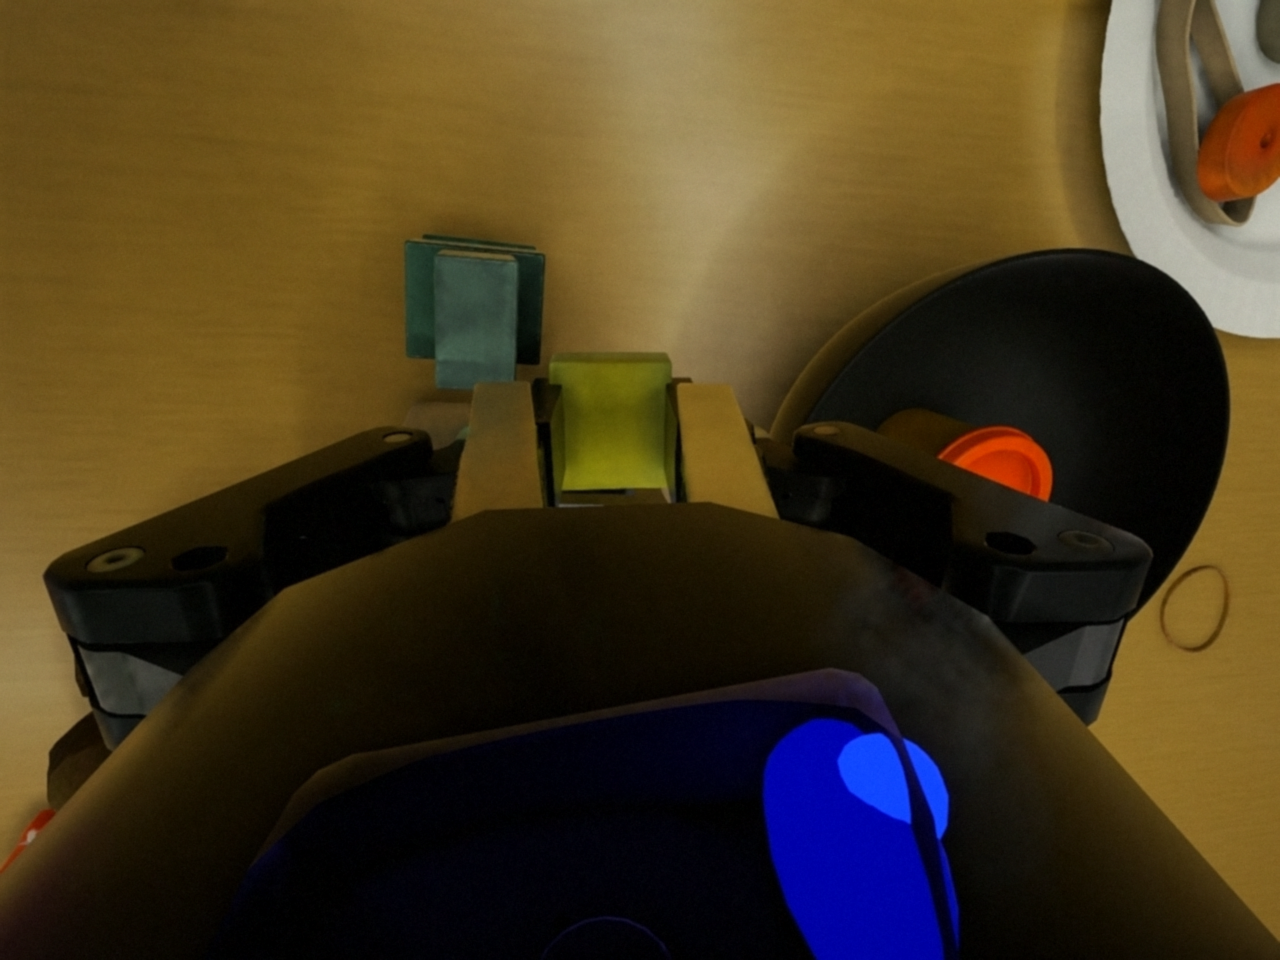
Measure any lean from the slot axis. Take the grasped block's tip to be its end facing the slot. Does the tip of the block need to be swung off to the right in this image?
No.

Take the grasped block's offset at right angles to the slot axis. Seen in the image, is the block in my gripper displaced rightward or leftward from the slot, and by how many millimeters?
Rightward, 10.2 mm

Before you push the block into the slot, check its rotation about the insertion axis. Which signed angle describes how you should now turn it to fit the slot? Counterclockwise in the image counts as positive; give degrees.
+8°

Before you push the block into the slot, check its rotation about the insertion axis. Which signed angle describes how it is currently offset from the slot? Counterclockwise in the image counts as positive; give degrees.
-8°

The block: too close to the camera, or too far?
Too close

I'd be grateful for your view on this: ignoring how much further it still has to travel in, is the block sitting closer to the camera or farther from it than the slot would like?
closer

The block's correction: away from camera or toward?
Away from the camera.
